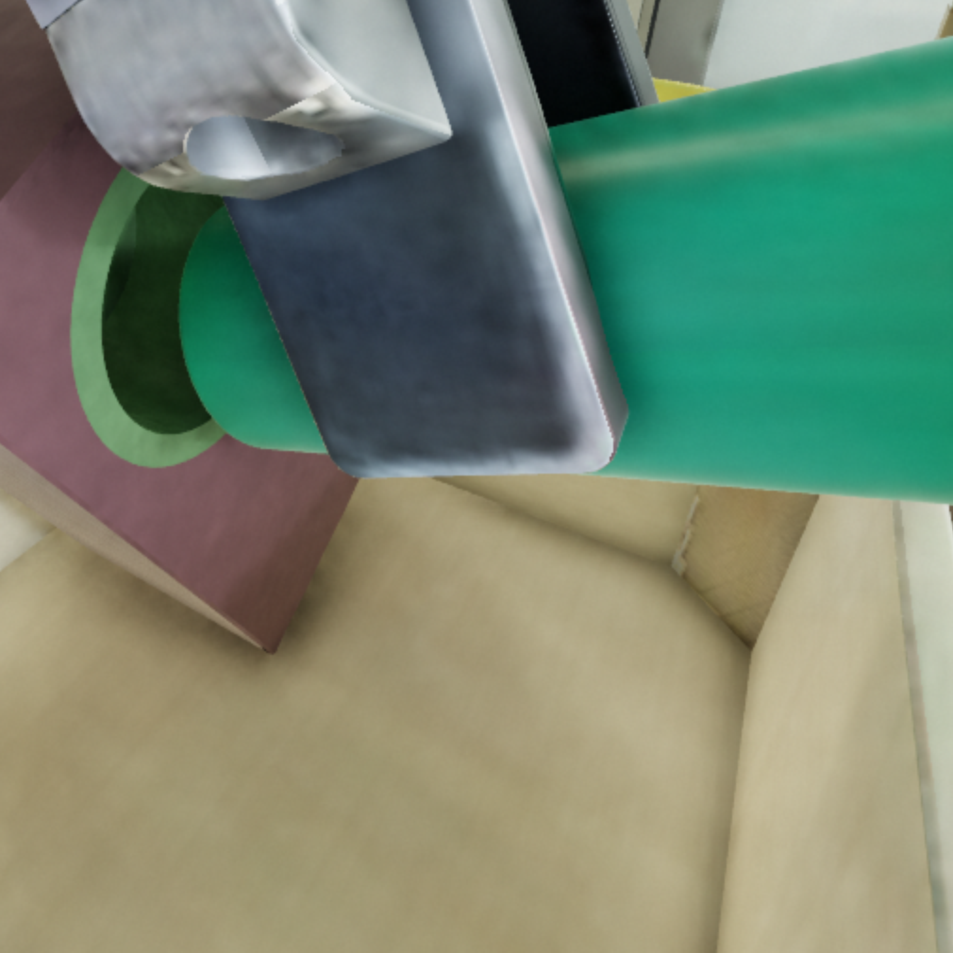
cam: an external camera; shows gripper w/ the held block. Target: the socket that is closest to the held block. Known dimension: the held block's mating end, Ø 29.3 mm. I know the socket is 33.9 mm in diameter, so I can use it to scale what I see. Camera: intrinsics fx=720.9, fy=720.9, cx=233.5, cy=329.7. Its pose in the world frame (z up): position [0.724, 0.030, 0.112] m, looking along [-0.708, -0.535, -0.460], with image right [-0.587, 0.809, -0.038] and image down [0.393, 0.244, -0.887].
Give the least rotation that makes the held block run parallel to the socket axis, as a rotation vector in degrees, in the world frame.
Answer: [-19, 0, 0]

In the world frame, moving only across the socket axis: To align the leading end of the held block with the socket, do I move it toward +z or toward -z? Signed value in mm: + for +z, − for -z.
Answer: 4.0

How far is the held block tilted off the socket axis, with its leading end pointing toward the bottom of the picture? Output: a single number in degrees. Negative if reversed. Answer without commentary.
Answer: 17

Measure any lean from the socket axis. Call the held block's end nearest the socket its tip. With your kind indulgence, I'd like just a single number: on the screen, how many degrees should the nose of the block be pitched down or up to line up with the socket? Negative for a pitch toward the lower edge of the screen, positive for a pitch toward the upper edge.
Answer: +17°
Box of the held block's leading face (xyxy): [173, 198, 332, 448]
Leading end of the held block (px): (262, 322)
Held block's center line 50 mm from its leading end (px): (816, 271)
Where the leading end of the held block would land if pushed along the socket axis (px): (228, 312)

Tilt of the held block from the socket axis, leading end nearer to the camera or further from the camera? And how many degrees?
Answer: Further, 10°
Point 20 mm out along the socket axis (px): (369, 335)

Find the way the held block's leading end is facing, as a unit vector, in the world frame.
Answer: [0.00, -0.94, -0.33]

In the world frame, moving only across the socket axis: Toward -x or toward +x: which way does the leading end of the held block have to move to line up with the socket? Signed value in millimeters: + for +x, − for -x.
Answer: 3.4

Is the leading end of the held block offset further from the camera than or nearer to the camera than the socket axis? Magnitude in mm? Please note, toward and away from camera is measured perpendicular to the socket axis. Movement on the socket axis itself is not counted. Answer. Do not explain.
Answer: Further, 5.0 mm

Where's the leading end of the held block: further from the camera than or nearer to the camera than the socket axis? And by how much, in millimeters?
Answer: Further, 5.0 mm

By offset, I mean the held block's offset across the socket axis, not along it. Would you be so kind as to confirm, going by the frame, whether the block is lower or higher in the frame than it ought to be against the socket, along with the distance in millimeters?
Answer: Lower, 1.7 mm

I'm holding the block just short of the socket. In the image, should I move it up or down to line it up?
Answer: up
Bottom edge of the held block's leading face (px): (256, 448)
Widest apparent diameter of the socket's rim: 302 px
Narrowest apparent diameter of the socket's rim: 175 px
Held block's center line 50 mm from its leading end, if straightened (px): (790, 473)
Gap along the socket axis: 5.0 mm
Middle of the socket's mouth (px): (209, 291)
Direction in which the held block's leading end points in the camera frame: [-0.75, 0.06, 0.66]
